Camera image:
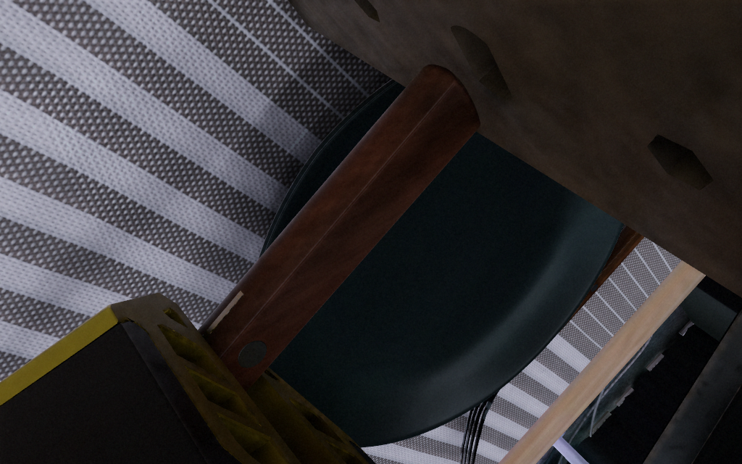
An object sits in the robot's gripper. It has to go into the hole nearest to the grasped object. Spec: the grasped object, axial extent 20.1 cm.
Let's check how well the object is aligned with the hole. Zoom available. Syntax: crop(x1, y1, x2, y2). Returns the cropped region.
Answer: crop(210, 0, 550, 340)
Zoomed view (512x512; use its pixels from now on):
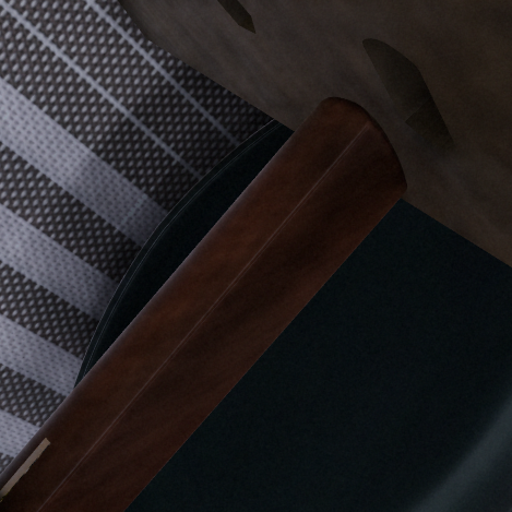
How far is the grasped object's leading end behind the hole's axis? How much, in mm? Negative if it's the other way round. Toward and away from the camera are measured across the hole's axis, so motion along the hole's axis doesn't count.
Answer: 7.9
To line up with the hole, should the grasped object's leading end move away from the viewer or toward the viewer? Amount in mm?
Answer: Toward, 7.9 mm
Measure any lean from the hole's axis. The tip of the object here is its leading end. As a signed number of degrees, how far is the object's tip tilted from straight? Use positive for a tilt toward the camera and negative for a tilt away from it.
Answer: -6°
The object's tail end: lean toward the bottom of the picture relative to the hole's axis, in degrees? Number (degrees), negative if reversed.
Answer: 4
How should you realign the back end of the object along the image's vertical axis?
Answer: Tilt it up
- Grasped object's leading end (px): (376, 132)
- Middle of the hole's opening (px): (409, 95)
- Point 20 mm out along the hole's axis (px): (290, 213)
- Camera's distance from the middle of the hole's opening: 11.9 cm
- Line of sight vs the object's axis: 69°
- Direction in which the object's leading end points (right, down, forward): [0.64, -0.76, 0.11]
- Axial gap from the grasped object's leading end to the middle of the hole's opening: 3.7 mm
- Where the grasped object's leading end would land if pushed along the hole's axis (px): (397, 112)
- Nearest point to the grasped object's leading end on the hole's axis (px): (387, 117)
